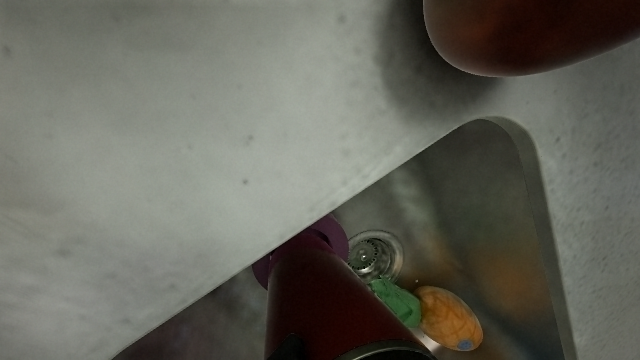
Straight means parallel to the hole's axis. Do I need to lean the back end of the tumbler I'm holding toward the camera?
No.

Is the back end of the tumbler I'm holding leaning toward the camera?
Yes.

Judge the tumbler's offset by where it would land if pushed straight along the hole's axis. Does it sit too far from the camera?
No.

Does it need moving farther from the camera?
Yes.

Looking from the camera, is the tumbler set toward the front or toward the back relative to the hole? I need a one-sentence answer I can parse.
It is set toward the front.

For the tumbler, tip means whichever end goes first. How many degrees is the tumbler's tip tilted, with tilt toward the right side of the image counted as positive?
-4.4°

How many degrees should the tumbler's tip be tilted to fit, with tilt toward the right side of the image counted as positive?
4.4°

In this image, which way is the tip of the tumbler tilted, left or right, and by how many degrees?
Left, 4.4 degrees

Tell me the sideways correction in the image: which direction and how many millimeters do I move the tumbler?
Right, 3 mm

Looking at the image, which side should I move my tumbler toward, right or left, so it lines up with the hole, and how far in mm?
Right, 3 mm

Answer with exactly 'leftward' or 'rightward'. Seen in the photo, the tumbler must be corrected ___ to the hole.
rightward
